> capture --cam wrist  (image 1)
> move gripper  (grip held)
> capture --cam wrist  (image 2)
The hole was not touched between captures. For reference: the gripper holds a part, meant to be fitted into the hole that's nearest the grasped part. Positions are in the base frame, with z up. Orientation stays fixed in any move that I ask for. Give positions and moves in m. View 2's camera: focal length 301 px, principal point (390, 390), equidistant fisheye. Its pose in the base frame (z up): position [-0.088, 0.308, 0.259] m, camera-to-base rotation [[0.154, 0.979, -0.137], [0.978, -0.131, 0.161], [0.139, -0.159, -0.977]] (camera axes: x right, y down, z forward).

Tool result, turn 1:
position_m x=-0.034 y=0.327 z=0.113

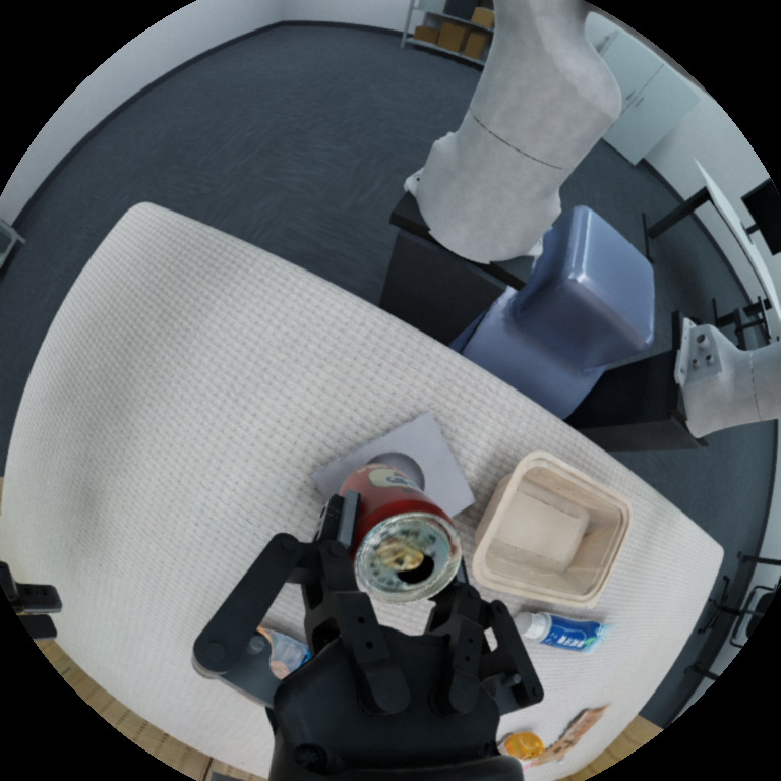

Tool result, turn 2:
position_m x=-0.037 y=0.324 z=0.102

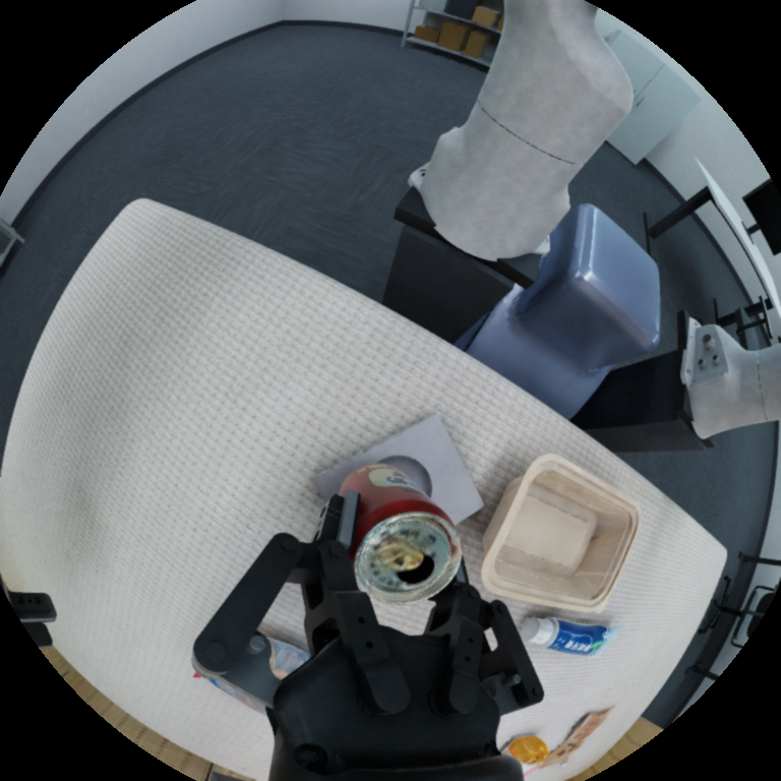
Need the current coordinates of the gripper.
x=-0.037 y=0.324 z=0.102
